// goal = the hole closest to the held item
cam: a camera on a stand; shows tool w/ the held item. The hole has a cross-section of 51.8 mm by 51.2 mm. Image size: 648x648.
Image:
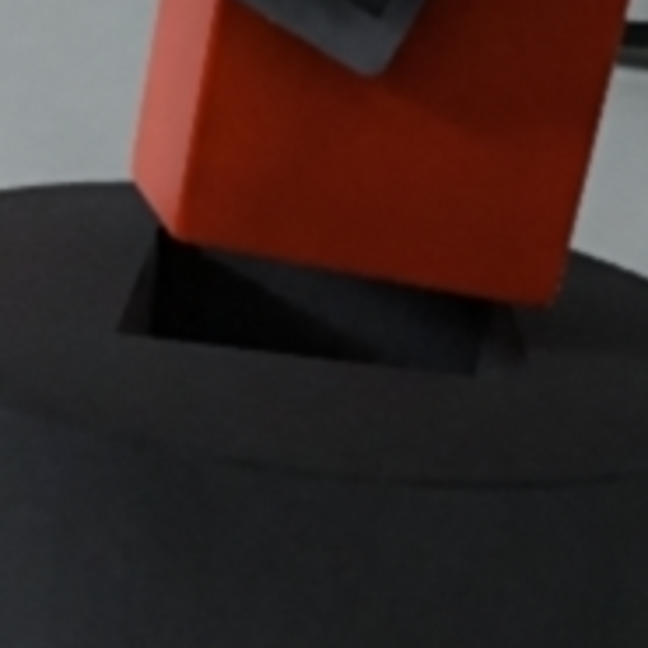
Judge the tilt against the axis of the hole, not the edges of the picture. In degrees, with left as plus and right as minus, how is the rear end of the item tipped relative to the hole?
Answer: -5°
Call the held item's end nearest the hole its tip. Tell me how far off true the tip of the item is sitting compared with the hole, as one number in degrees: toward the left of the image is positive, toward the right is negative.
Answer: 5°
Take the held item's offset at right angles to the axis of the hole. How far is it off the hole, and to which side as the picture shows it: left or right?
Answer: 1.3 mm to the left
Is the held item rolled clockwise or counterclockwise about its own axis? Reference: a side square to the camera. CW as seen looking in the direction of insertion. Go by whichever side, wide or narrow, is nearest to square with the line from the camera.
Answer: counterclockwise
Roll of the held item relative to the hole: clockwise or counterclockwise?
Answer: counterclockwise
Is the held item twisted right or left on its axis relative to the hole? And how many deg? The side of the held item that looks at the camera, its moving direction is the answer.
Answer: right, 12 deg
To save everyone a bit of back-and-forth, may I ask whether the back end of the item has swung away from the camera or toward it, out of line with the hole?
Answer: Away
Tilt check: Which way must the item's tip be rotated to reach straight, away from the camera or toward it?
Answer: The tip must be rotated 7° away from the camera.
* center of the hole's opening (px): (330, 297)
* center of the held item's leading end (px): (328, 239)
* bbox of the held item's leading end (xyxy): [127, 175, 556, 312]
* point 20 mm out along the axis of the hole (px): (349, 151)
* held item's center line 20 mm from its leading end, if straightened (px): (347, 90)
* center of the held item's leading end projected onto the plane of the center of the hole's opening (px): (321, 292)
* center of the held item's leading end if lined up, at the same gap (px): (337, 244)
